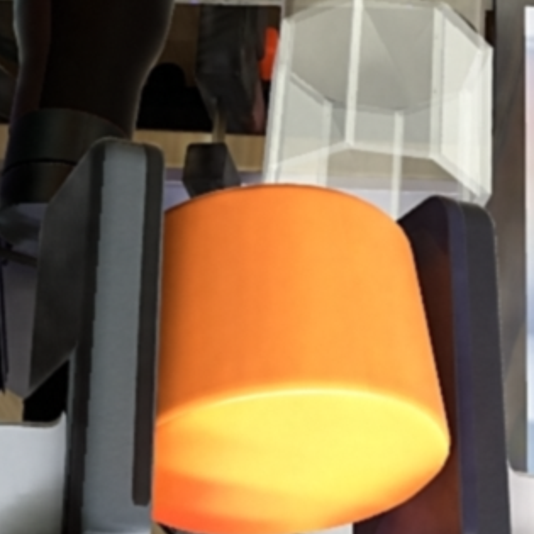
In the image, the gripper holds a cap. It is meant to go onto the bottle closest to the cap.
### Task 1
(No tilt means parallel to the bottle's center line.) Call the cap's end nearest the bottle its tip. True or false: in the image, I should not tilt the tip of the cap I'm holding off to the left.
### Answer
True
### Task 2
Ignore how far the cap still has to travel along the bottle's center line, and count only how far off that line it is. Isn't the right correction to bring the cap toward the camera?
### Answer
No
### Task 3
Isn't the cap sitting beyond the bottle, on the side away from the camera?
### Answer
No
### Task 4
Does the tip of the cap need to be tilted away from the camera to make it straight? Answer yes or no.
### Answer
no
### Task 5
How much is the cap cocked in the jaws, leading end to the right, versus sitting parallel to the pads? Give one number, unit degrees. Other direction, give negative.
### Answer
0
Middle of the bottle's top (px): (372, 201)
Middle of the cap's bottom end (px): (261, 269)
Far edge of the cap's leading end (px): (263, 344)
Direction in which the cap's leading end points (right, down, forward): [-0.09, -0.81, 0.58]
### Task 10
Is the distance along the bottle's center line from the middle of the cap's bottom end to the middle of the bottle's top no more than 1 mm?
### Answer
No
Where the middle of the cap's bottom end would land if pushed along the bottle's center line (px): (271, 172)
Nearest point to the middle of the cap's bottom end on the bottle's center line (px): (367, 297)
